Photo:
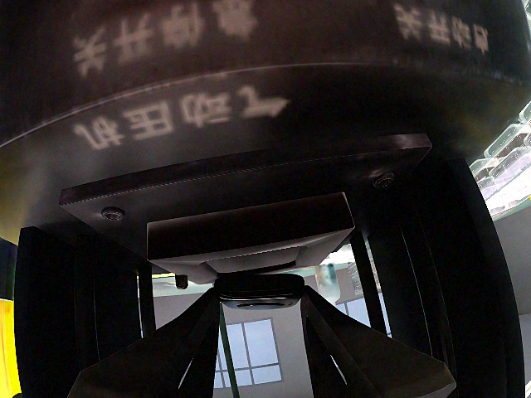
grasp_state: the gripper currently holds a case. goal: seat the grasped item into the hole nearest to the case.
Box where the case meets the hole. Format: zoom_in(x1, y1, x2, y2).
zoom_in(150, 170, 330, 350)
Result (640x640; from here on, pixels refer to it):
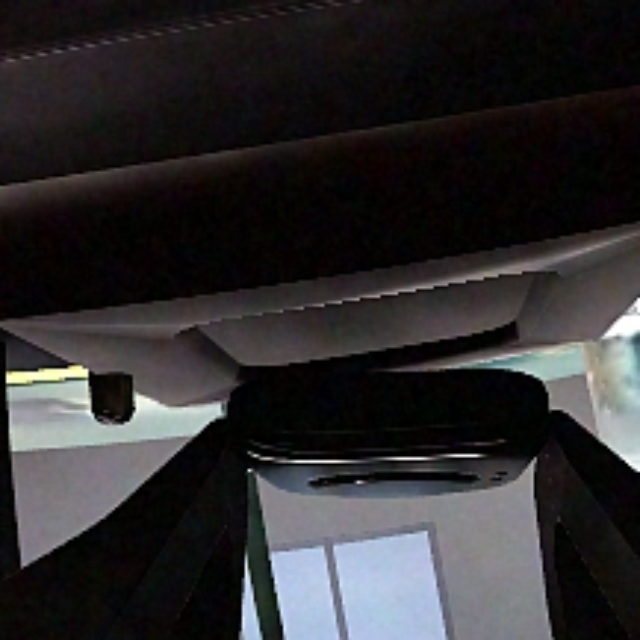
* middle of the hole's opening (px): (375, 341)
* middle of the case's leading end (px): (390, 407)
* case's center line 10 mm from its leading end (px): (393, 479)
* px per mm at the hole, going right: 7.2
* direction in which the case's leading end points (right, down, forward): [-0.04, -0.86, 0.51]
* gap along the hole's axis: 10 mm
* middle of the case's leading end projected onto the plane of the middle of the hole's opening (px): (379, 338)
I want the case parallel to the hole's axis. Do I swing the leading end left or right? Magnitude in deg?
left, 8 degrees
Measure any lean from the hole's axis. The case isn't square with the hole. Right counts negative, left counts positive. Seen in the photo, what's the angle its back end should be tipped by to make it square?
-8°
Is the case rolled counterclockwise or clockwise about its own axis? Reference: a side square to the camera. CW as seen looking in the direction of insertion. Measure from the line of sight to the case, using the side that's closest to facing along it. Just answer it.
counterclockwise
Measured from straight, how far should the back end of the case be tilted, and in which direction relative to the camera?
5°, away from the camera
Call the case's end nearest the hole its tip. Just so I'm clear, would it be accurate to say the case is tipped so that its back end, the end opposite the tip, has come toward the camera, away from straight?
Yes
